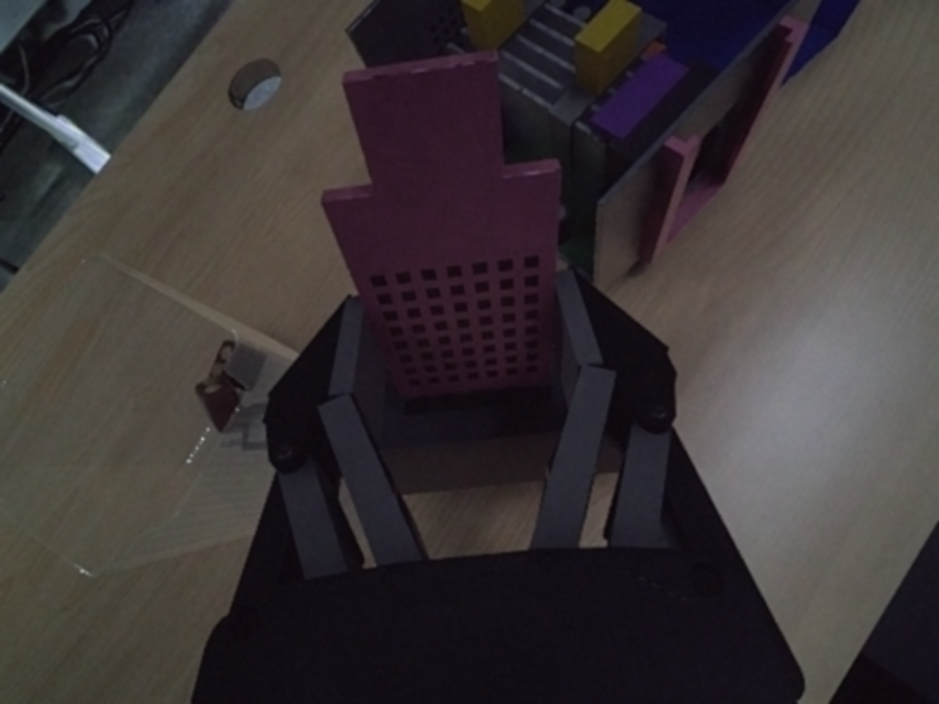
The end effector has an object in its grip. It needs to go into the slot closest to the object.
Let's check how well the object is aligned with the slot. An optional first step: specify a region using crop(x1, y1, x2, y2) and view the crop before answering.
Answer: crop(280, 0, 840, 560)
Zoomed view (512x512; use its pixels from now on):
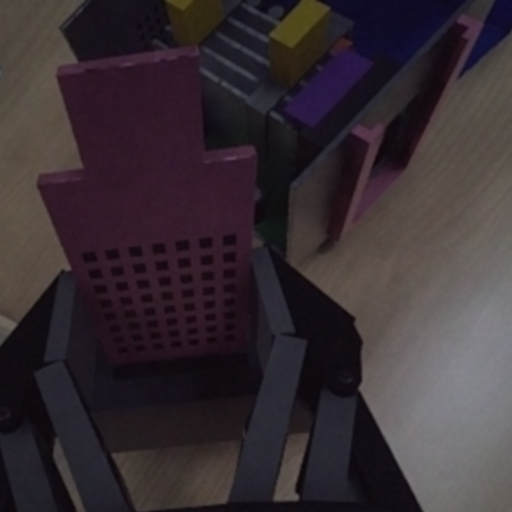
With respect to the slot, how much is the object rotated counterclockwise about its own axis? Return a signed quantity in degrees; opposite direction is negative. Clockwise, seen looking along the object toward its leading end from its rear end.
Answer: -0.1
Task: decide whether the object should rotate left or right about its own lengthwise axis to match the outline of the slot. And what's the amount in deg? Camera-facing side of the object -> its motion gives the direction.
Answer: Right, 0.1°
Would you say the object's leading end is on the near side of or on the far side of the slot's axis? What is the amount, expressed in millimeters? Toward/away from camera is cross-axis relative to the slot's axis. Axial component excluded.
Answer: 0 mm
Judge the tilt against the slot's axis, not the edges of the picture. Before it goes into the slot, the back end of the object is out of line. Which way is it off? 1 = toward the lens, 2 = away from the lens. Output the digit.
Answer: 1
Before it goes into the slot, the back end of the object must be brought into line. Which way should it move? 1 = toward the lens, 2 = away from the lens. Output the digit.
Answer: 2
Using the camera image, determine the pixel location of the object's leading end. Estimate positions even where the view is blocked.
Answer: (178, 354)
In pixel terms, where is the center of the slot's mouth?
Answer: (180, 366)
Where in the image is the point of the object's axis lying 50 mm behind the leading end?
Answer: (162, 267)
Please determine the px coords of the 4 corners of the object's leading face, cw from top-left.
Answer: (113, 358), (243, 343), (245, 351), (112, 366)
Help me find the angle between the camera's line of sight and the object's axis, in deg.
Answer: 34.6°
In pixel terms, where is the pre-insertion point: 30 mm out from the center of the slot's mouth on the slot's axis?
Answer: (171, 318)
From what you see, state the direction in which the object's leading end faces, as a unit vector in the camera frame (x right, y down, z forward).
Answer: [0.11, 0.62, 0.78]
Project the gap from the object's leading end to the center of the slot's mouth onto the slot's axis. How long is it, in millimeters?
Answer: 8 mm
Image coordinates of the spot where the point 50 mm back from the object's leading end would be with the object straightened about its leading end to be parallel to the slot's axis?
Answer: (161, 259)
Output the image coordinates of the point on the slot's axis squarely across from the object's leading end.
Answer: (178, 354)
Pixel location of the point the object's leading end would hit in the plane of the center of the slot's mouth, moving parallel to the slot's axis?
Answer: (180, 367)
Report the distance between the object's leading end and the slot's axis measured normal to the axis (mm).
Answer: 0 mm
